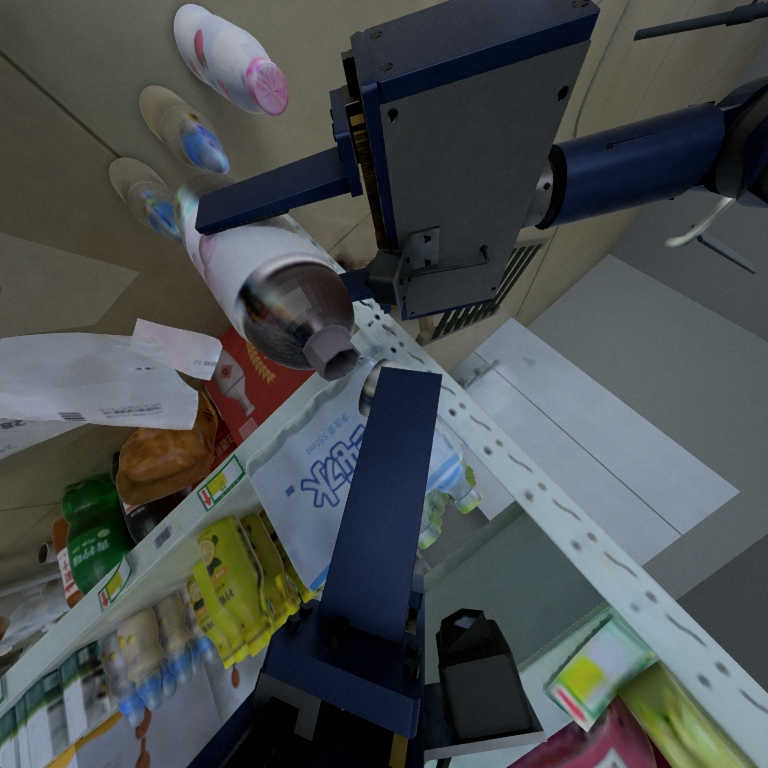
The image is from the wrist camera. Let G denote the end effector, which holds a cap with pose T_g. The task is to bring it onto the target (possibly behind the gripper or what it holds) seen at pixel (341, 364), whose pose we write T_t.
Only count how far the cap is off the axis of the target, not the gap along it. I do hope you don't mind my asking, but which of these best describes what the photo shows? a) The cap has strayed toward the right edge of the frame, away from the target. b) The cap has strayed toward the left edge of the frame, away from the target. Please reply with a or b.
a
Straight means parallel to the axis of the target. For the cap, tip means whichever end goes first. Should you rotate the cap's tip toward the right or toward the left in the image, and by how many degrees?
Toward the right, 24°
